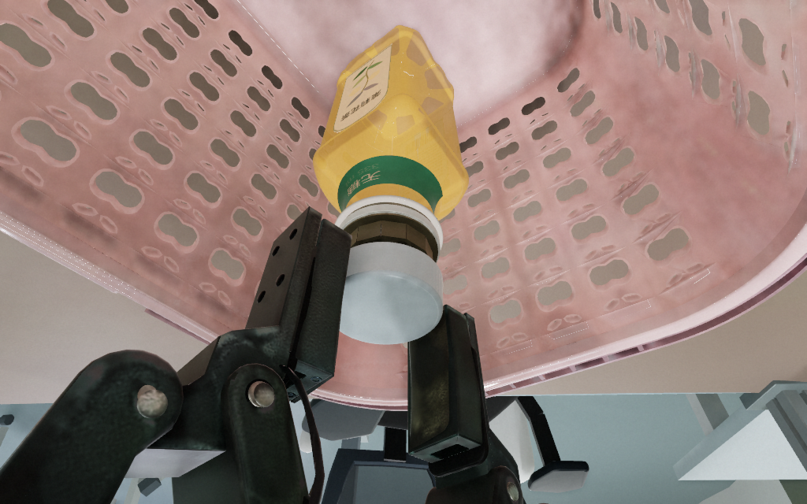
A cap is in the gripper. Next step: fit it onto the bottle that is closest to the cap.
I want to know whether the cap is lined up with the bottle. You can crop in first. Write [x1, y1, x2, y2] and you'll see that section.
[320, 150, 490, 320]
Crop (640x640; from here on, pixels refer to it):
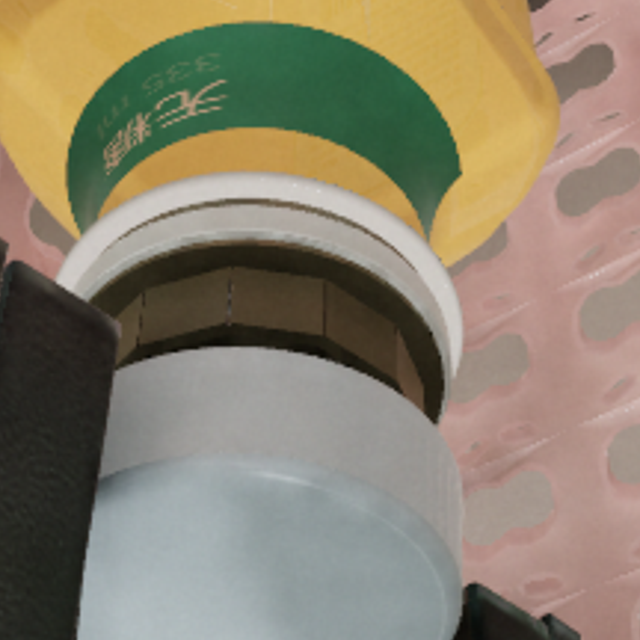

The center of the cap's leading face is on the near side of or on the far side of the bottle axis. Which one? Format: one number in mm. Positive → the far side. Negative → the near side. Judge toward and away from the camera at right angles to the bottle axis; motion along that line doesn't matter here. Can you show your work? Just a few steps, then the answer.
Leading end at (245, 500), bottle at (249, 451)
Gap along the axis ≈ 8.8 mm
Pushed straight on, it lands at (249, 429)
Its miss has a component of 22.4 px to the near side
Scale that way ≈ 7.24 px/mm
Offset = 22.4 / 7.24 = 3.1 mm
=> -3.1

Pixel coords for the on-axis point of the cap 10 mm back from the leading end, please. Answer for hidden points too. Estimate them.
(240, 589)

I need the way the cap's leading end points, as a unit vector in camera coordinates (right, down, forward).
[0.01, -0.71, 0.70]

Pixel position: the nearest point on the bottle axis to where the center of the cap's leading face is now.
(245, 522)

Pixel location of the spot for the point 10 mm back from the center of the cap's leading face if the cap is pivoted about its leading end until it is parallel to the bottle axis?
(239, 589)
